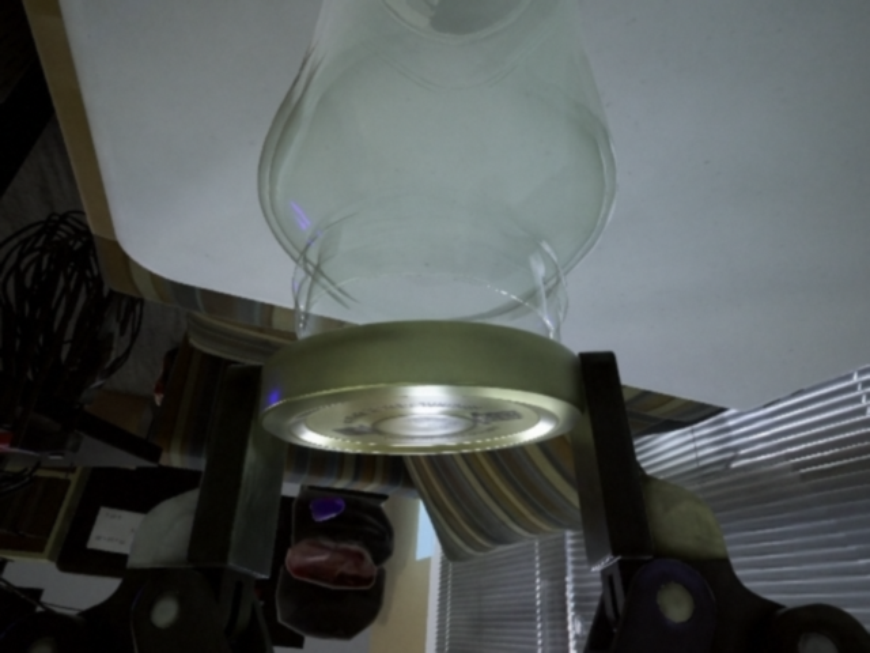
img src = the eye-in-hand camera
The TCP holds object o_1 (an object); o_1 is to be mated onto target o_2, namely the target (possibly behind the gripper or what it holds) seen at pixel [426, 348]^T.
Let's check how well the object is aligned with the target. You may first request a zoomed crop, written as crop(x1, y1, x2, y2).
crop(190, 133, 710, 653)
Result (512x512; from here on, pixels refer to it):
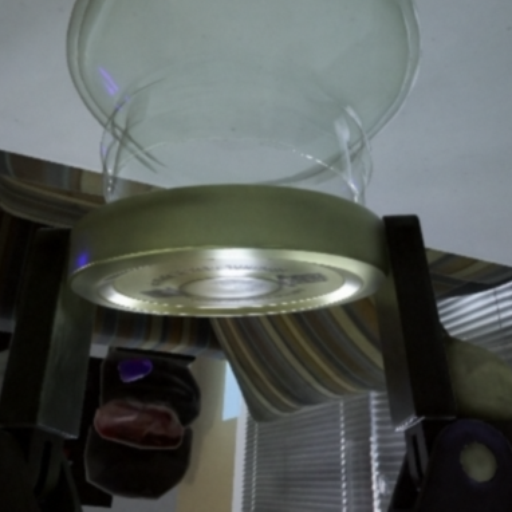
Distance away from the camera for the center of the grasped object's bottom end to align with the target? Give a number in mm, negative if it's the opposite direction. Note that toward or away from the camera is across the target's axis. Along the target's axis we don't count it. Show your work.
Leading end at [229, 242], target at [232, 211]
Gap along the axis ≈ 6.2 mm
Pushed straight on, it lands at [231, 217]
Its miss has a component of 5.5 px away from the camera
Scale that way ≈ 2.08 px/mm
Offset = 5.5 / 2.08 = 2.6 mm
Answer: -2.6
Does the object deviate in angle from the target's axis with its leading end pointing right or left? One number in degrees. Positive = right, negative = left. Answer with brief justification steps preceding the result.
Leading end at [229, 242]
10 mm back along its center line: [229, 288]
If it were straight, that would be at [225, 286]
The difference has a component of 4.3 px right
At about 4.79 px/mm, that's 4.3 / 4.79 = 0.9 mm
Its tail end leans asin(0.9 / 10) = 5° that way, so its leading end points left
Answer: -5
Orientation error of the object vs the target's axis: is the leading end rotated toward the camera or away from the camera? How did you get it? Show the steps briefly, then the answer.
Leading end at [229, 242]
10 mm back along its center line: [229, 288]
If it were straight, that would be at [225, 286]
The difference has a component of 2.1 px away from the camera
At about 1.63 px/mm, that's 2.1 / 1.63 = 1.3 mm
Its tail end leans asin(1.3 / 10) = 7° that way, so its leading end points toward the camera
Answer: toward
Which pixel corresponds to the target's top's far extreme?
[228, 261]
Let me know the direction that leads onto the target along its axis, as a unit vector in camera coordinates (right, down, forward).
[0.06, -0.86, 0.50]
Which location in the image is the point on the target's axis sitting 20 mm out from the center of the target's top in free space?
[226, 300]
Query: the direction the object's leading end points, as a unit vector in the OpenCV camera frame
[-0.02, -0.92, 0.38]
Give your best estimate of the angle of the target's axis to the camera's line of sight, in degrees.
62°
